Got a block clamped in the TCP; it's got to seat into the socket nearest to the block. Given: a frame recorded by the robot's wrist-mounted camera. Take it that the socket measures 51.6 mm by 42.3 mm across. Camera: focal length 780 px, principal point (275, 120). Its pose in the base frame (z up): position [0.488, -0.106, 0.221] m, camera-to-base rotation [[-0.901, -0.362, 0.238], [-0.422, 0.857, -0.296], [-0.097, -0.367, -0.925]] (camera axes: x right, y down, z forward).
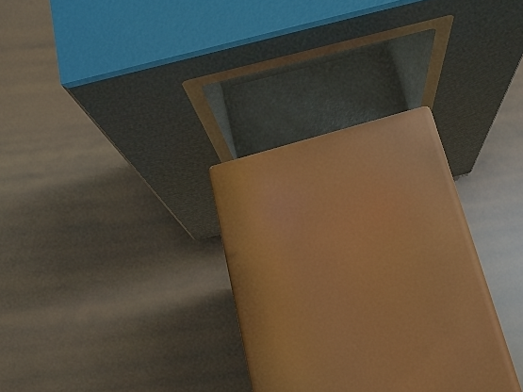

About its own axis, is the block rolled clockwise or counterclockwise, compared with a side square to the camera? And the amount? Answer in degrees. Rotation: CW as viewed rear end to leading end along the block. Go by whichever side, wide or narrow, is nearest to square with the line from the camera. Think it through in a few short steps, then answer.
Across its leading end, its midline runs from (239, 199) to (430, 146)
Square to the camera, that would run from (238, 197) to (430, 148)
So it's rolled about 3° counterclockwise
Final answer: 3° counterclockwise
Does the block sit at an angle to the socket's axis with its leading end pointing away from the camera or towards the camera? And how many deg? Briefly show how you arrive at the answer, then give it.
Leading end at (334, 173)
30 mm back along its center line: (373, 321)
If it were straight, that would be at (374, 321)
The difference has a component of 0.1 px away from the camera
At about 0.64 px/mm, that's 0.1 / 0.64 = 0.2 mm
Its rear end leans asin(0.2 / 30) = 0° that way
Final answer: 0°
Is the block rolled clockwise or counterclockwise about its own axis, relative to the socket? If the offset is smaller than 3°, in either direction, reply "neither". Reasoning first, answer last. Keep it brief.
Across its leading end, its midline runs from (239, 199) to (430, 146)
Matched to the socket, that would run from (237, 196) to (430, 150)
So it's rolled about 6° counterclockwise
Final answer: Counterclockwise
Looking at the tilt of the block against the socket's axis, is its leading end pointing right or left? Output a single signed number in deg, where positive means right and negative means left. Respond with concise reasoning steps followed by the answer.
Leading end at (334, 173)
30 mm back along its center line: (373, 321)
If it were straight, that would be at (374, 321)
The difference has a component of 0.9 px left
At about 5.35 px/mm, that's 0.9 / 5.35 = 0.2 mm
Its rear end leans asin(0.2 / 30) = 0° that way
Final answer: 0
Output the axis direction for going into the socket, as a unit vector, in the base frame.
[0.61, -0.79, 0.00]
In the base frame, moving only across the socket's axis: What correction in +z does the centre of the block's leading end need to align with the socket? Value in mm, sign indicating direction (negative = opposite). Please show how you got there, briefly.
Move right ≈ 1.3 mm, along [-0.79, -0.61, 0.06]
Move away from the camera ≈ -2.6 mm, along [-0.05, -0.04, -1.00]
z: 1.3 × 0.06 + -2.6 × -1.0 = 2.7 mm
Final answer: +2.7
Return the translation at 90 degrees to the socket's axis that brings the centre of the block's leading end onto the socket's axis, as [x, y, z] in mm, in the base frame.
[-0.9, -0.7, 2.7]
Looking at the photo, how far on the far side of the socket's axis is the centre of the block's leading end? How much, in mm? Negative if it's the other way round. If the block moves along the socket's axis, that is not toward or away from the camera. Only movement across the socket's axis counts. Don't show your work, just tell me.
+2.6
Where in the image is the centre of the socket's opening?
(324, 112)
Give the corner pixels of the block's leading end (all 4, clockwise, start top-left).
(205, 165), (428, 102), (432, 179), (265, 225)
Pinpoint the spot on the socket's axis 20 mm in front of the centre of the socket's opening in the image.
(349, 204)
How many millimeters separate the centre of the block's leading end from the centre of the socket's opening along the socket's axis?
12.2 mm
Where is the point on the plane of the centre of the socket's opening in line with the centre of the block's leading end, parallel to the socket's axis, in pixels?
(319, 118)
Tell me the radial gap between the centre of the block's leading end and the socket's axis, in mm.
2.9
